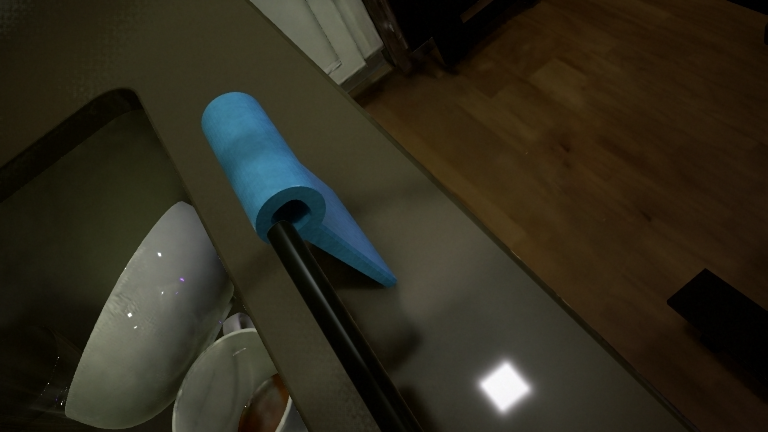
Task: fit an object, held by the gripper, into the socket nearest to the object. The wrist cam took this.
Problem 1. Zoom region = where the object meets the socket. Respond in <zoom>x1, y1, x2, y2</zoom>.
<zoom>210, 150, 350, 290</zoom>
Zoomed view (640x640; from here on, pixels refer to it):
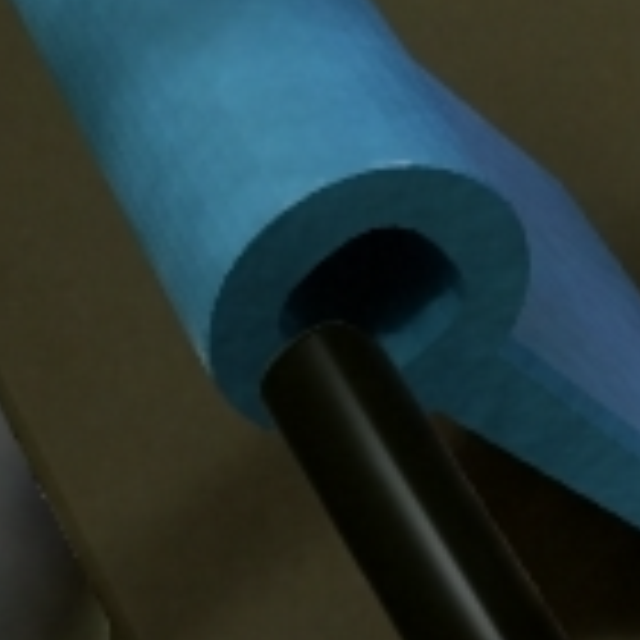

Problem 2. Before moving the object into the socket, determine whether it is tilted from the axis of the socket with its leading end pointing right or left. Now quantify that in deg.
1.1 degrees left

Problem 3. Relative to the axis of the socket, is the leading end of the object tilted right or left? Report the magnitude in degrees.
1.1 degrees left

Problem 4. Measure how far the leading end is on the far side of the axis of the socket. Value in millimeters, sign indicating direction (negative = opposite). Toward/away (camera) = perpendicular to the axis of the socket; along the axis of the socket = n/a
-6.6

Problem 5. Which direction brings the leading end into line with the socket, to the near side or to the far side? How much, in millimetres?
6.6 mm to the far side

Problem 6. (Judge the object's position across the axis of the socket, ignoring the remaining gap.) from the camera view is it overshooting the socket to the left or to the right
to the left

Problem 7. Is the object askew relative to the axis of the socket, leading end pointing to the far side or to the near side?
near side
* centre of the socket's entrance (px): (373, 307)
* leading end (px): (315, 362)
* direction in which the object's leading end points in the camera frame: [-0.50, -0.64, 0.59]
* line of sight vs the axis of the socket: 43.2 degrees
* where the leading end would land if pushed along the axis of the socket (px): (268, 281)
